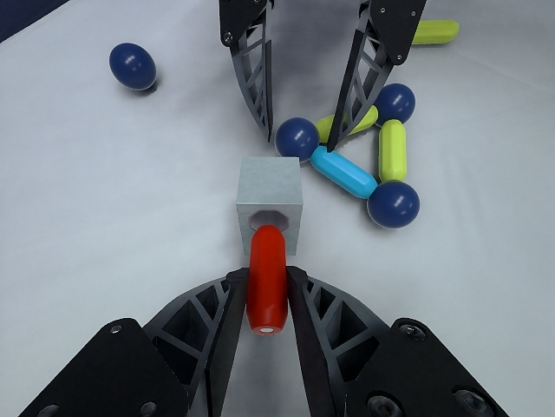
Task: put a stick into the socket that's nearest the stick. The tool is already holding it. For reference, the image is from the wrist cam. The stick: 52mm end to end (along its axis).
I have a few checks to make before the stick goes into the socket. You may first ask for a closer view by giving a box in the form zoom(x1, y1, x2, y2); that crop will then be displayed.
zoom(120, 170, 340, 390)
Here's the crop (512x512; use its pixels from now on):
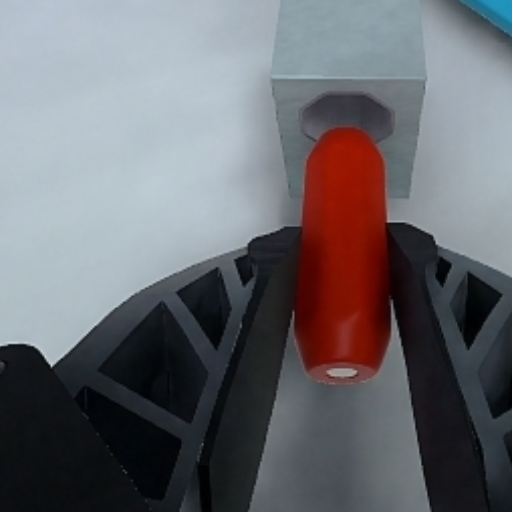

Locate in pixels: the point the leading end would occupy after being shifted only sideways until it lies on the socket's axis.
[346, 128]

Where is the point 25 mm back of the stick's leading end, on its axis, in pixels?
[344, 237]

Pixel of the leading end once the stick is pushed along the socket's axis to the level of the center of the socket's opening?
[345, 136]

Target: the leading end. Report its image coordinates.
[345, 142]

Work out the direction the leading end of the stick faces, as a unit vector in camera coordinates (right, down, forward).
[-0.01, -0.73, 0.68]

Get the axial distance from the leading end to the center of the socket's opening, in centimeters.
0.19

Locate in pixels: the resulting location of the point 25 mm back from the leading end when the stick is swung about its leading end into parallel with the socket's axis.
[343, 239]

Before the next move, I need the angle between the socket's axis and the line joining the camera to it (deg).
53

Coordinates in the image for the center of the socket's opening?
[346, 122]

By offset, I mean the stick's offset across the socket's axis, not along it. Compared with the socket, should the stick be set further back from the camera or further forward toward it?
Further forward

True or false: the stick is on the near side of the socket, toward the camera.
False

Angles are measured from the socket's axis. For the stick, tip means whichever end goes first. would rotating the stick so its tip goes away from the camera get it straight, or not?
no

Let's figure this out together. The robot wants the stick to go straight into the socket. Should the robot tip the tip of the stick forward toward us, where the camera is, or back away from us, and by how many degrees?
Forward toward us, 3 degrees.
